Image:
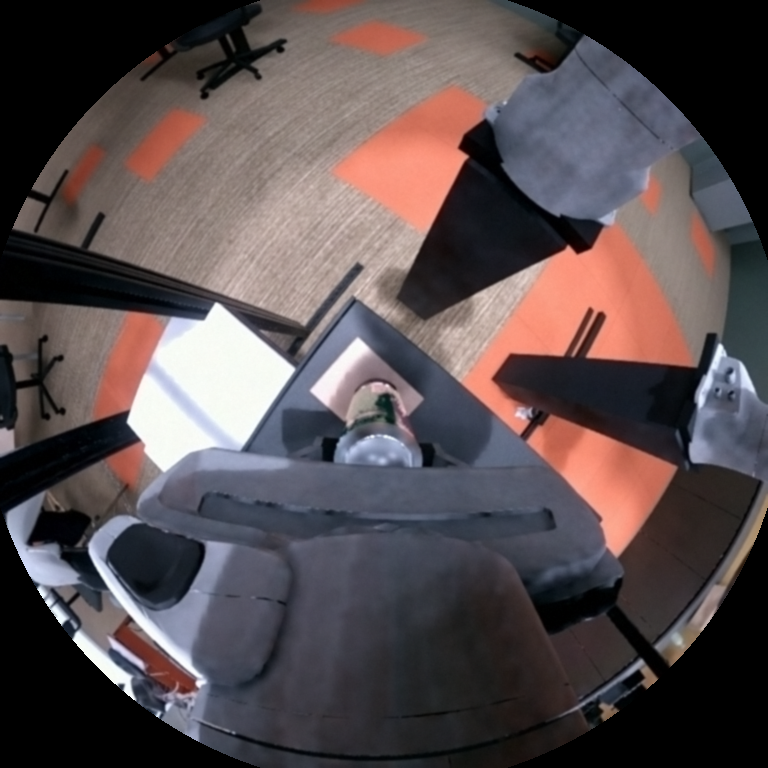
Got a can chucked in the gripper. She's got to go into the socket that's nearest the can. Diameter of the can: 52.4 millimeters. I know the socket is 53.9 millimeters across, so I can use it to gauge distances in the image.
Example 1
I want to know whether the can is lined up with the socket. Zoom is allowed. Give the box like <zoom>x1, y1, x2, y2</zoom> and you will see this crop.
<zoom>280, 350, 430, 500</zoom>
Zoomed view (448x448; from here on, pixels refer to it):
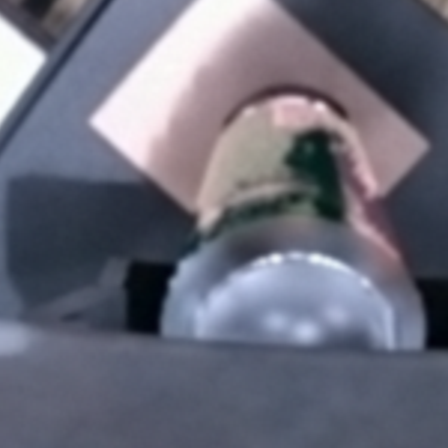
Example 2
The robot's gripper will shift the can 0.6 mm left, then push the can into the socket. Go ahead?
Not yet. That move goes the wrong way. Tilt the can's back end 4 degrees up in the image, pivoting on its leading end. Move the can 0.6 mm right. Then guide it straight in.
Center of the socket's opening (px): (288, 156)
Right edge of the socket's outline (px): (361, 155)
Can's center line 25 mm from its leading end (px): (288, 191)
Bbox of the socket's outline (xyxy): [216, 83, 360, 225]
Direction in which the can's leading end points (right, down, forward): [-0.03, -0.18, 0.98]
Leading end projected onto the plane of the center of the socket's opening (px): (287, 156)
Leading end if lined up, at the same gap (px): (290, 169)
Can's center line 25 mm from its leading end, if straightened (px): (289, 187)
